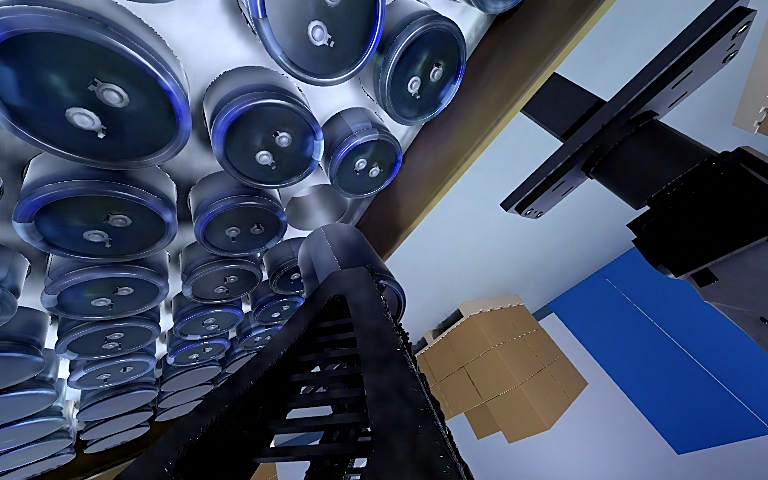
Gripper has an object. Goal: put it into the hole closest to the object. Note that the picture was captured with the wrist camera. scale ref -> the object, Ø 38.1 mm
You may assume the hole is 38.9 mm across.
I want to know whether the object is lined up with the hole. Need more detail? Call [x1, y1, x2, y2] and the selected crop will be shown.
[240, 160, 380, 300]
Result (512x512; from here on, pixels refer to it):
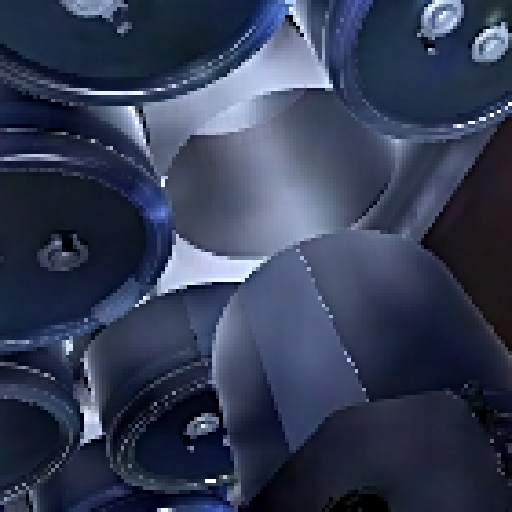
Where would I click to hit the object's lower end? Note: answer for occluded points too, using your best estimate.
(344, 343)
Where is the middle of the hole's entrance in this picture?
(285, 182)
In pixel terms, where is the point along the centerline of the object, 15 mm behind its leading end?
(370, 398)
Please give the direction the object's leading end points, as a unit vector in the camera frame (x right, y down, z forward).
[-0.39, -0.46, 0.80]
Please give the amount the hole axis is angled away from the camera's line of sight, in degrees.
49°
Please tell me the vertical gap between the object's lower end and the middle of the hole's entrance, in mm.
34 mm
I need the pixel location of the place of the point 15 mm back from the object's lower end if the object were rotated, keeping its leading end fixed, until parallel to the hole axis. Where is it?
(381, 425)
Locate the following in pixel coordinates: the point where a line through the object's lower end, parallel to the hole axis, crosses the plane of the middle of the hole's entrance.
(272, 186)
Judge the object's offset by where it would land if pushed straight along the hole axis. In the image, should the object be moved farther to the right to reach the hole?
Yes
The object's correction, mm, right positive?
2 mm
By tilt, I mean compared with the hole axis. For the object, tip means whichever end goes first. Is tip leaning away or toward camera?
away
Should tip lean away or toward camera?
toward
